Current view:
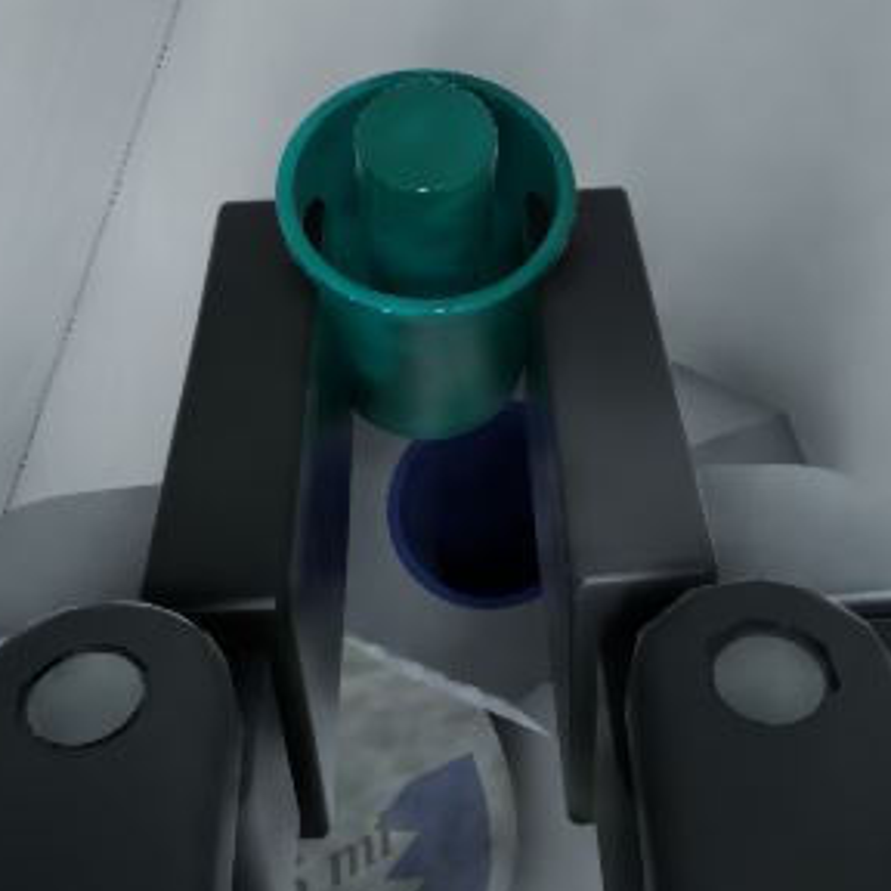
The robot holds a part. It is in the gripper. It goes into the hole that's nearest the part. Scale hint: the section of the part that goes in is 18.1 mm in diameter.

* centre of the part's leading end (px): (427, 354)
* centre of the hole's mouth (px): (492, 501)
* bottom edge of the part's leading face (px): (425, 443)
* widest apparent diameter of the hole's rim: 193 px
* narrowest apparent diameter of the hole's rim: 182 px
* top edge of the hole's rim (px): (492, 410)
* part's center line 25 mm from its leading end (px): (426, 162)
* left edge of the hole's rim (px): (398, 506)
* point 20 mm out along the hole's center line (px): (448, 436)
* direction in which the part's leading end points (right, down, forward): [-0.04, 0.47, 0.88]
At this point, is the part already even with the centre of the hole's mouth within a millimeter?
no
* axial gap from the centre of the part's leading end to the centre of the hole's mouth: 29 mm
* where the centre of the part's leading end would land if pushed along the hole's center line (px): (495, 464)
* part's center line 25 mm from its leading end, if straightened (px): (334, 202)
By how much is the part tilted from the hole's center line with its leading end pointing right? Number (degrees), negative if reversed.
-13
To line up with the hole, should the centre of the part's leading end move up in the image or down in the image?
down
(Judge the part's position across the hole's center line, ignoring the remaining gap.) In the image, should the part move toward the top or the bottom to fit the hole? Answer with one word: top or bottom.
bottom
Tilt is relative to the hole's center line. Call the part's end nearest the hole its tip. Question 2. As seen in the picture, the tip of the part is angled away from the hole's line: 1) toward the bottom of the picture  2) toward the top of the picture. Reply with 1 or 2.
1
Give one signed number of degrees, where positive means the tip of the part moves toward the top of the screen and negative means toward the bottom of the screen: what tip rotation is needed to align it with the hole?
6
